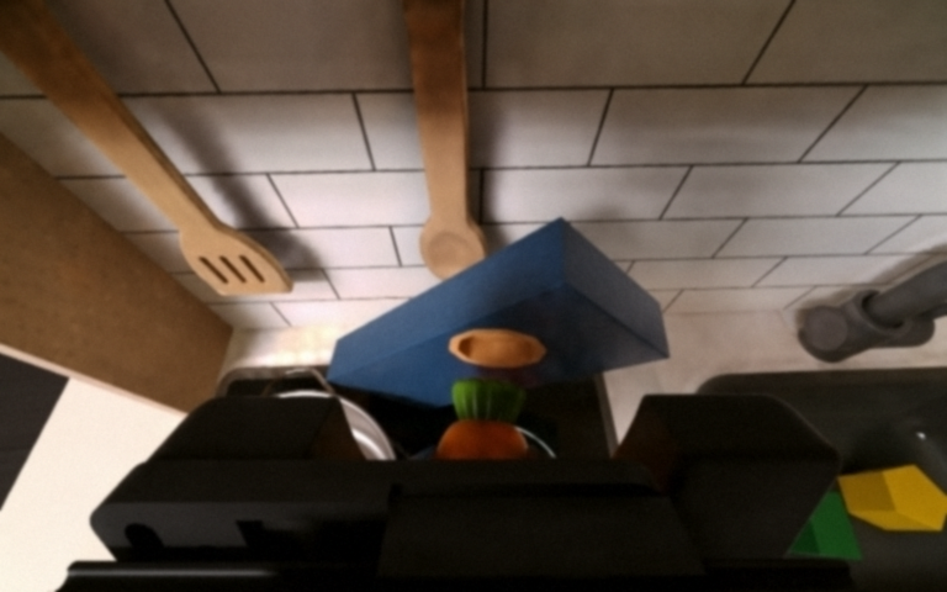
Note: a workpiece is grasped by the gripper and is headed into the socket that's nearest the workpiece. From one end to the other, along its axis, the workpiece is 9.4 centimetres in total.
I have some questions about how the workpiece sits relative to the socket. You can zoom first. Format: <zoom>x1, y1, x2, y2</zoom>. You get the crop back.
<zoom>400, 300, 600, 500</zoom>
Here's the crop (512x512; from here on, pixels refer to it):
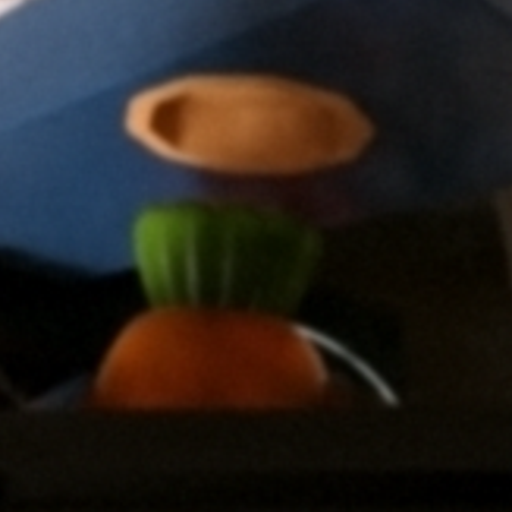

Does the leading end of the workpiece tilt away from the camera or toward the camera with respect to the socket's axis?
Toward

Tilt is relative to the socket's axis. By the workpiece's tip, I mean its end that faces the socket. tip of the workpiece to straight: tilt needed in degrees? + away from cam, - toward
+5.4°

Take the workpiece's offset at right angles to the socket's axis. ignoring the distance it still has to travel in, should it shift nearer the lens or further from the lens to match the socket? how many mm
nearer the lens, 7.2 mm

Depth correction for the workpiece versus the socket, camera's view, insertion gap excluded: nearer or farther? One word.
nearer

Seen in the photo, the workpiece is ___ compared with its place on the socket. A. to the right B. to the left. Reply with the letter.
B

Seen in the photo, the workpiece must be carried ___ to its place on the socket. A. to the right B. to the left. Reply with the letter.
A
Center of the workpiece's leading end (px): [229, 202]
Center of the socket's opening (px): [247, 129]
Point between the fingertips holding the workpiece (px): [200, 394]
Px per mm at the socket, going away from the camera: 2.4
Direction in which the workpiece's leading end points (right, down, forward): [0.09, -0.90, 0.43]
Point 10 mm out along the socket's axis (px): [244, 187]
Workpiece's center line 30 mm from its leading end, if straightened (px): [217, 393]
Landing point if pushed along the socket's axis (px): [232, 145]
